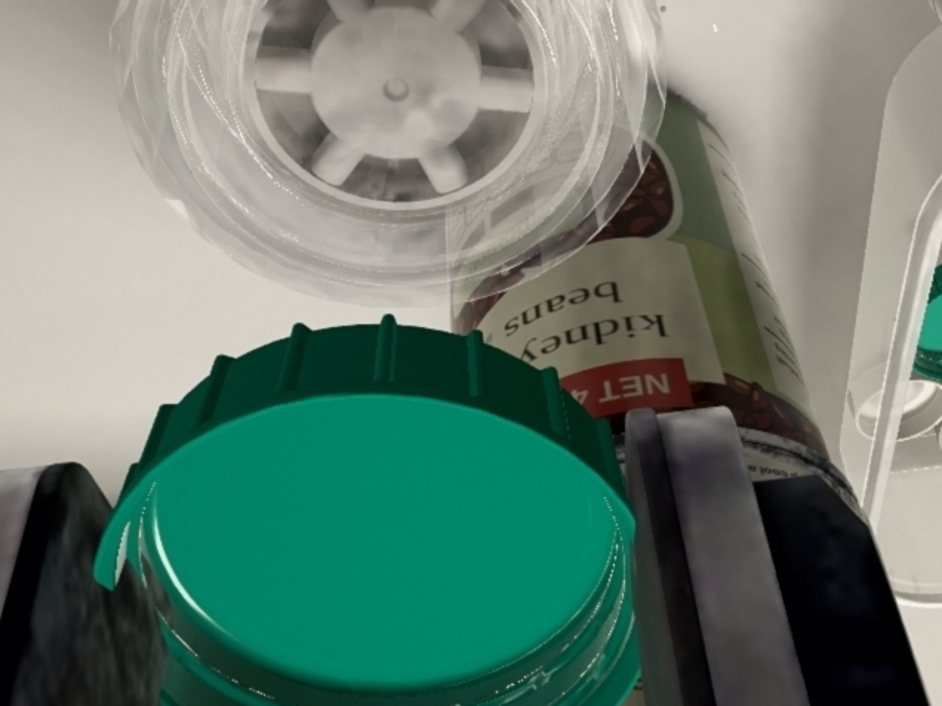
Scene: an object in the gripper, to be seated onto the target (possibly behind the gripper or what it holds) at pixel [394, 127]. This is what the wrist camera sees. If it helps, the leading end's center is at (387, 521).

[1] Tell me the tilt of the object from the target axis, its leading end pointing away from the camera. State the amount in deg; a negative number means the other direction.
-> 14
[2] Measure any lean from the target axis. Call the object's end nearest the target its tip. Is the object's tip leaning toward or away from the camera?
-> It's leaning away from the camera.
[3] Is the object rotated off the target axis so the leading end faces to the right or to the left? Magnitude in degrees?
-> 2° right
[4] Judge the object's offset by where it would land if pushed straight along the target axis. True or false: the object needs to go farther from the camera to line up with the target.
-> False
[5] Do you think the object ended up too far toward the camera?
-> No
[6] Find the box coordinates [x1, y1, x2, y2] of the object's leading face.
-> [133, 303, 632, 688]
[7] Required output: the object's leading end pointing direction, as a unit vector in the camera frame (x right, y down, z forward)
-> [-0.04, -0.58, 0.81]
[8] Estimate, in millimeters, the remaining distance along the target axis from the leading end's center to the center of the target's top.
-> 28.6 mm
